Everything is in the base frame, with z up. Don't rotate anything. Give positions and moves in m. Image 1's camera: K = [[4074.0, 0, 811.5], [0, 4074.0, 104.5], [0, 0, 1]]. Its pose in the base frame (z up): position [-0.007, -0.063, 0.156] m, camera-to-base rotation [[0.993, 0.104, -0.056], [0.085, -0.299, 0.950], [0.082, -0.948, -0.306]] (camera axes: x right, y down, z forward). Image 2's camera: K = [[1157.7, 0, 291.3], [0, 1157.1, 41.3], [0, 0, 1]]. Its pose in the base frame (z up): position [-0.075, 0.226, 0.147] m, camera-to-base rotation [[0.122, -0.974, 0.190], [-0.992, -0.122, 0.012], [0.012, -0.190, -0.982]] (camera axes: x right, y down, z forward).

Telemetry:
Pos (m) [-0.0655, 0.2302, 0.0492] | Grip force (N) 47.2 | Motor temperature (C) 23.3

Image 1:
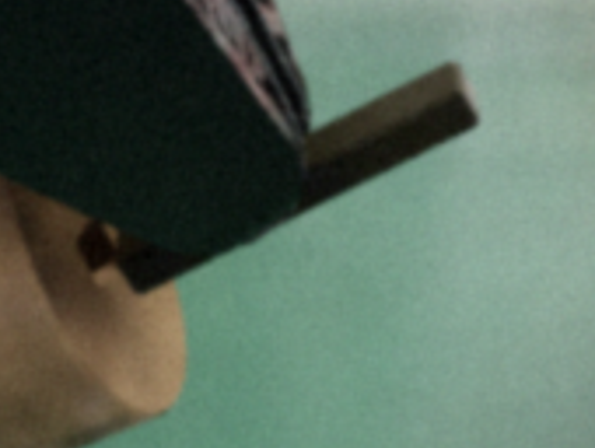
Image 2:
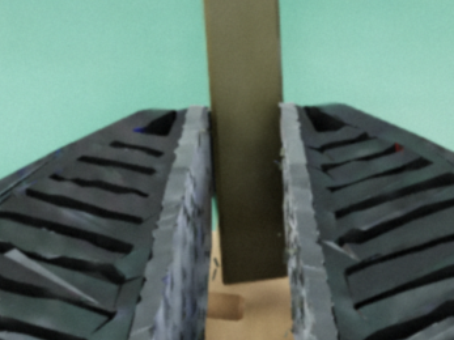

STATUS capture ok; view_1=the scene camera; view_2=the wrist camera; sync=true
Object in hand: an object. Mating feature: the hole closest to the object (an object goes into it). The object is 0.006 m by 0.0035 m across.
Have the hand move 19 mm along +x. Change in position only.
[0.0190, 0.0000, 0.0000]

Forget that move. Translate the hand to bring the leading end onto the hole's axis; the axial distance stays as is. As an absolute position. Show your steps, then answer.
Now at [-0.0655, 0.2302, 0.0492]
Move by [-0.0005, 0.0040, 0.0008]
x: -0.0655 - 0.0005 = -0.0660
y: 0.2302 + 0.0040 = 0.2342
z: 0.0492 + 0.0008 = 0.0500
Final answer: [-0.0660, 0.2342, 0.0500]

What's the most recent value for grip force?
47.2 N
